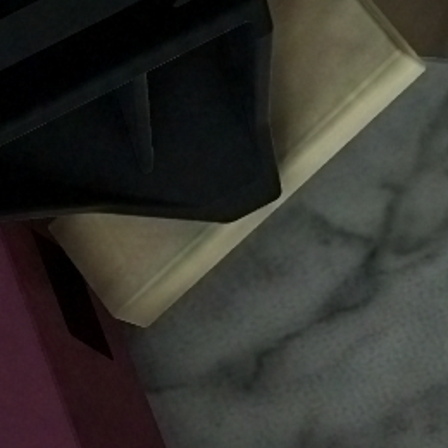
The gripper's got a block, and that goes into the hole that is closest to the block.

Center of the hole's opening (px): (72, 294)
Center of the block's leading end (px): (95, 278)
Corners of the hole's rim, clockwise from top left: (29, 227), (74, 256), (114, 361), (70, 334)
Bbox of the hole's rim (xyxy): [29, 227, 114, 361]
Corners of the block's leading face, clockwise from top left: (44, 226), (78, 238), (146, 330), (113, 319)
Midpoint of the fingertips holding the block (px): (222, 165)
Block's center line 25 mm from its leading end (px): (187, 192)
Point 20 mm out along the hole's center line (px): (154, 240)
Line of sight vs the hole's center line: 71°
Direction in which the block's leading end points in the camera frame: [-0.72, 0.66, 0.22]
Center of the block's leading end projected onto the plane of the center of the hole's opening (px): (71, 294)
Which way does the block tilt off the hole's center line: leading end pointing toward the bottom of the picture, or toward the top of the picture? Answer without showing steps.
Down
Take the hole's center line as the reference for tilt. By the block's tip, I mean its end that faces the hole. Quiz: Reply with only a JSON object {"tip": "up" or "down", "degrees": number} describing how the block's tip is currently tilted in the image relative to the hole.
{"tip": "down", "degrees": 9}
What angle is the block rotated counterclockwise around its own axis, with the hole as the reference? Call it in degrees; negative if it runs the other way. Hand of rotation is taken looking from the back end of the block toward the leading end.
+13
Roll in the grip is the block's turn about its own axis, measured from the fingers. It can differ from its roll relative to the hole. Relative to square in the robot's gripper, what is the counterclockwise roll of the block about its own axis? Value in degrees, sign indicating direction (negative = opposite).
+14
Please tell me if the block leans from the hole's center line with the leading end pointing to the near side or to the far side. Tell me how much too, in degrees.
3° to the near side
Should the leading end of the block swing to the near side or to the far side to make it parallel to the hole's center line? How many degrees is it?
3° to the far side
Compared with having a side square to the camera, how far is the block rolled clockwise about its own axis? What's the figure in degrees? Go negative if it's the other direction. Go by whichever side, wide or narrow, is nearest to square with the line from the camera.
+26
